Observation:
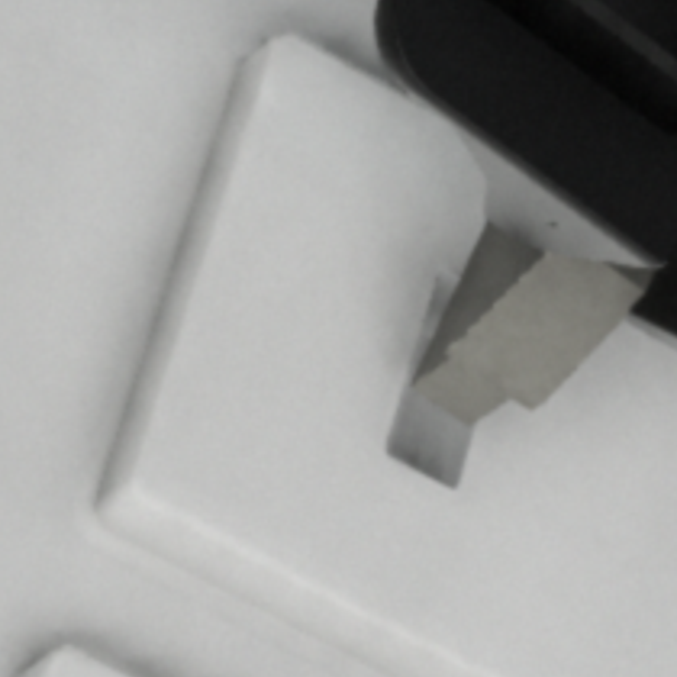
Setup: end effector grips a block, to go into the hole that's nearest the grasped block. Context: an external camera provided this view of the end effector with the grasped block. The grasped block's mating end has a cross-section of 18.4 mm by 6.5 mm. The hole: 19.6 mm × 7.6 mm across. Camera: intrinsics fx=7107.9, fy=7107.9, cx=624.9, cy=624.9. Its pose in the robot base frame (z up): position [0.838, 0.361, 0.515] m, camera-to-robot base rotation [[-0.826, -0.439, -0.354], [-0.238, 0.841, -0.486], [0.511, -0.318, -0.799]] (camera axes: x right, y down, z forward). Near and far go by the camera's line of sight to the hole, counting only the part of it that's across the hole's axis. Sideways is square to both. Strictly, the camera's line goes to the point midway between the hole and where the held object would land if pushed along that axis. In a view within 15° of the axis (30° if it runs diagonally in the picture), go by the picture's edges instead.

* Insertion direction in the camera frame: [-0.51, 0.32, 0.80]
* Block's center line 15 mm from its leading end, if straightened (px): (563,264)
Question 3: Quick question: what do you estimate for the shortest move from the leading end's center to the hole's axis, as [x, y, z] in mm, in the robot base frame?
[-0.7, 3.4, 0.0]
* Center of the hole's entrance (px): (449,378)
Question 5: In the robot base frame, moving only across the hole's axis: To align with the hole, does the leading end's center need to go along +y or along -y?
+y
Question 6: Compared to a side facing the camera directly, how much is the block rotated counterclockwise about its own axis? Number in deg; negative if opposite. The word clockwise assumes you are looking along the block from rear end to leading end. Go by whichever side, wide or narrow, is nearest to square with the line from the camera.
+25
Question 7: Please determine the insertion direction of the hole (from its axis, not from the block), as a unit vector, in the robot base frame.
[0.00, 0.00, -1.00]
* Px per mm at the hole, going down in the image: 11.4
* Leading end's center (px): (476,325)
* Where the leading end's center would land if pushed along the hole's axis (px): (452,343)
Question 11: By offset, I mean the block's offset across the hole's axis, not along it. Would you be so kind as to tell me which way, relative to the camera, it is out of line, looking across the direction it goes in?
Away from the camera
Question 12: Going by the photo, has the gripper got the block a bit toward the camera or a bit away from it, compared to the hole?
A bit away from the camera, 2.5 mm.
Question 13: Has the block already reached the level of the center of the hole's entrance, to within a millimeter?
No
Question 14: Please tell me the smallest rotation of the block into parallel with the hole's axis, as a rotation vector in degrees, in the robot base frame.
[1, 0, 0]
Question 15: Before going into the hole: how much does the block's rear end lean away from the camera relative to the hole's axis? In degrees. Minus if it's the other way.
-1
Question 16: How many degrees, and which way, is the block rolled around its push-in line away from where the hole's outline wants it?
7° clockwise.
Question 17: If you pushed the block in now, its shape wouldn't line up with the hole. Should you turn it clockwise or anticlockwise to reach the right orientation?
Turn it anticlockwise.
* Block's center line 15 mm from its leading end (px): (562,265)
